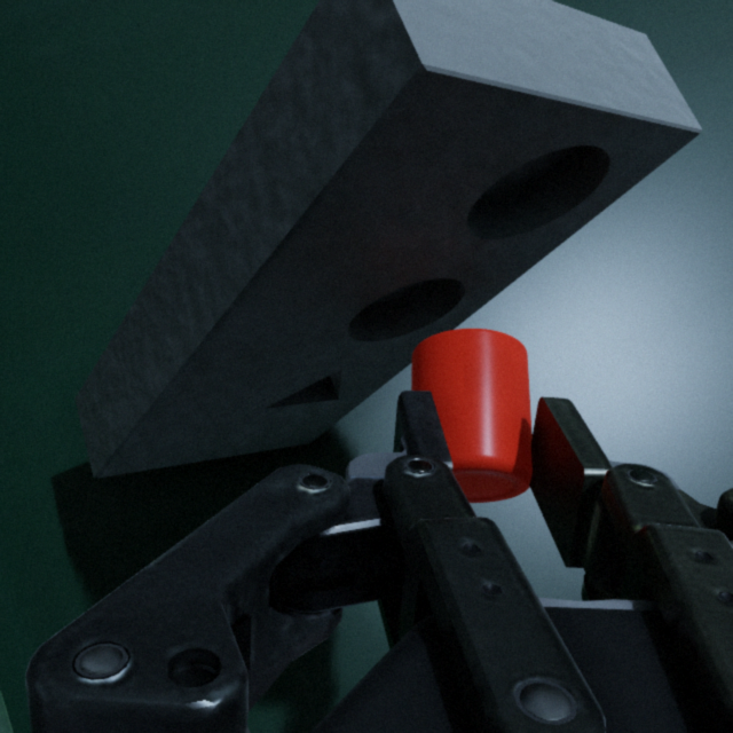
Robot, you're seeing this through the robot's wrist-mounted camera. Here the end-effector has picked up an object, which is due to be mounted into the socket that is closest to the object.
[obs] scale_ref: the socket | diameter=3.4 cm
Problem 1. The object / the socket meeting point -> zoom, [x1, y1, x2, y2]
[220, 90, 660, 530]
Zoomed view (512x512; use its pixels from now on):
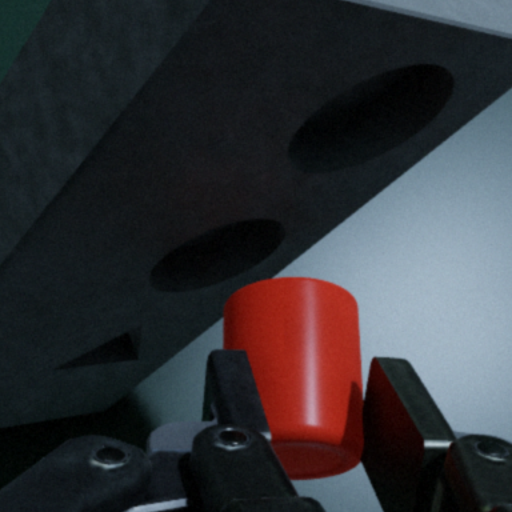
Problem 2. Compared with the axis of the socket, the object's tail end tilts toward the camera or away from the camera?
Toward
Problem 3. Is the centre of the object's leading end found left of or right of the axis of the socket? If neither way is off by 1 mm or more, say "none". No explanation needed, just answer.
Right
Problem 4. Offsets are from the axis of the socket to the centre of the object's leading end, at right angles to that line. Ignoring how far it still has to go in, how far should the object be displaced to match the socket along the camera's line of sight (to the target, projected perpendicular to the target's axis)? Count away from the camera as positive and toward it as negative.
+5.1 mm
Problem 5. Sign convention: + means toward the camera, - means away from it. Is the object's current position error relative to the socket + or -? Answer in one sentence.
The error is +.
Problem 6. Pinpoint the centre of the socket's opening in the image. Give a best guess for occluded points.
[217, 257]
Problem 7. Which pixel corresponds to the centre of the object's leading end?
[290, 308]
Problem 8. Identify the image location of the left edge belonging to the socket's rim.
[150, 285]
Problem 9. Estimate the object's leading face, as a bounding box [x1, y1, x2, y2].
[223, 275, 357, 337]
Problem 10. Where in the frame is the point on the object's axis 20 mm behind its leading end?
[292, 392]
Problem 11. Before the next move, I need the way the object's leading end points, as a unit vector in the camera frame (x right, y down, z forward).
[0.04, -0.89, 0.45]
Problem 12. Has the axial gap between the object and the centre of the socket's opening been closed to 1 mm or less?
No
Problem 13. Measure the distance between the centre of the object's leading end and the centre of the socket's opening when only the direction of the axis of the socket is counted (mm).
19.7
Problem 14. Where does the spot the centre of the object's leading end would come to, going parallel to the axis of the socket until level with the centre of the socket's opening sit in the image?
[257, 232]
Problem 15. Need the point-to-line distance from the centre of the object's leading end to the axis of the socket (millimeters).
11.9
